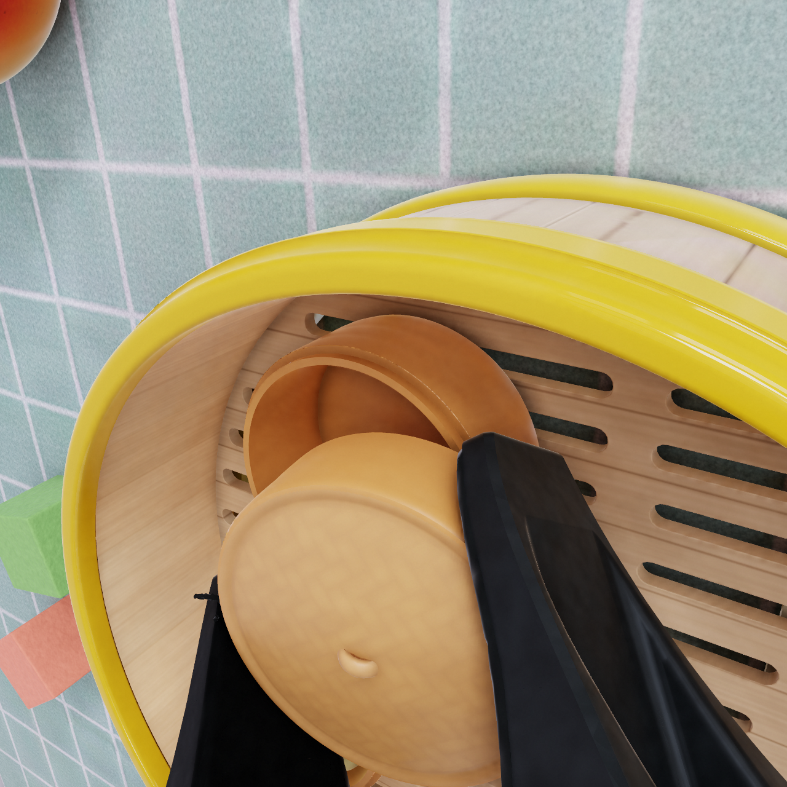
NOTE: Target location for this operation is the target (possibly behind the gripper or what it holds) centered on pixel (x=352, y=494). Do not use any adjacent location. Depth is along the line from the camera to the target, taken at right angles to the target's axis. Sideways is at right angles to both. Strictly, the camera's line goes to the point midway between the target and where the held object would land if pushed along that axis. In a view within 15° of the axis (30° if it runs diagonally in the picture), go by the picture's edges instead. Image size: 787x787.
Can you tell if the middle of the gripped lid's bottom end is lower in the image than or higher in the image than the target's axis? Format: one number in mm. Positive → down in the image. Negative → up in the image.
19.9

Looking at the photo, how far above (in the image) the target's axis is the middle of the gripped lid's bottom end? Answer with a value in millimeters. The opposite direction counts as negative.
-19.9

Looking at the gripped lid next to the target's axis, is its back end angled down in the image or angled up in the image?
Down

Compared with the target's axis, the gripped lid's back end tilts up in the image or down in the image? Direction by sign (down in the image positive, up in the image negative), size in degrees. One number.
6

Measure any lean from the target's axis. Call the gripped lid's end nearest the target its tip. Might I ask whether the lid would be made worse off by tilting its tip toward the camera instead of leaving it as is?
No

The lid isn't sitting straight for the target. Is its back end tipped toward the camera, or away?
Toward

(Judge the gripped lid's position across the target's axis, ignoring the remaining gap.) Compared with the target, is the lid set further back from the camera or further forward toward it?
Further forward

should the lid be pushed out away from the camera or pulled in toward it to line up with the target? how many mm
pushed out away from the camera, 4.5 mm

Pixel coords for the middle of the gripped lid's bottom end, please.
(411, 581)

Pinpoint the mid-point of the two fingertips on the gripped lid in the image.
(364, 523)

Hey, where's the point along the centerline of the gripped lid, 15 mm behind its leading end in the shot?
(375, 635)

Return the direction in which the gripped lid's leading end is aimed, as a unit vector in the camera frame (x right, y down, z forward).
[0.42, -0.39, 0.82]

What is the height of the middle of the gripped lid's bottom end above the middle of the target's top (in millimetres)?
7.9

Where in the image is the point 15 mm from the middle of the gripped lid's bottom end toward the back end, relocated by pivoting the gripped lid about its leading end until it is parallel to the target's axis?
(365, 631)

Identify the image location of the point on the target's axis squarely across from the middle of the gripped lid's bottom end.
(328, 513)

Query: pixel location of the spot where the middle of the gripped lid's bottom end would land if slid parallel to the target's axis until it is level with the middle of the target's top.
(432, 558)
